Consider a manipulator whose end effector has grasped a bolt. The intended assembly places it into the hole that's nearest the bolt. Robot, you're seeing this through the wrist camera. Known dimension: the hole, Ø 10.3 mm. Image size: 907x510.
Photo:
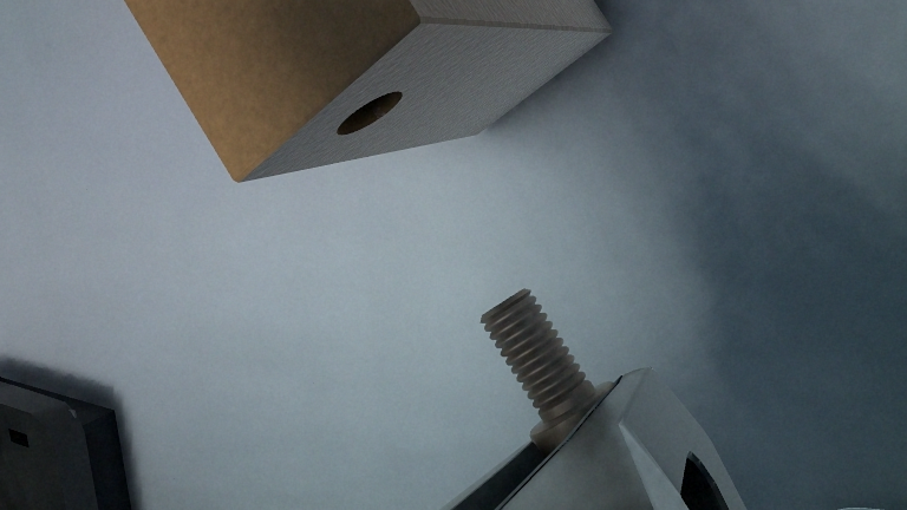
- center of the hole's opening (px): (369, 113)
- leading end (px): (502, 302)
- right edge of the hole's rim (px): (402, 93)
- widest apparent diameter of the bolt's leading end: 61 px
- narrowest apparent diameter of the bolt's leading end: 1 px
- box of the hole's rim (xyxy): [336, 91, 402, 135]
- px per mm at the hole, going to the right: 7.4
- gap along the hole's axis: 31.2 mm
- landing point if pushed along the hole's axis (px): (378, 102)

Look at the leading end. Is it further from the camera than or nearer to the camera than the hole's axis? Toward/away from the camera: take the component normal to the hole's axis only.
nearer

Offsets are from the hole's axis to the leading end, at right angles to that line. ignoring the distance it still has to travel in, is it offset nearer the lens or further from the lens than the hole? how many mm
nearer the lens, 2.5 mm

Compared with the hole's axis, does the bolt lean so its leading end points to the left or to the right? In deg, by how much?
left, 1°

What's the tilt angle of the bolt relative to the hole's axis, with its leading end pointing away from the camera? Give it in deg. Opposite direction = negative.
1
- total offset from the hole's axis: 3.0 mm
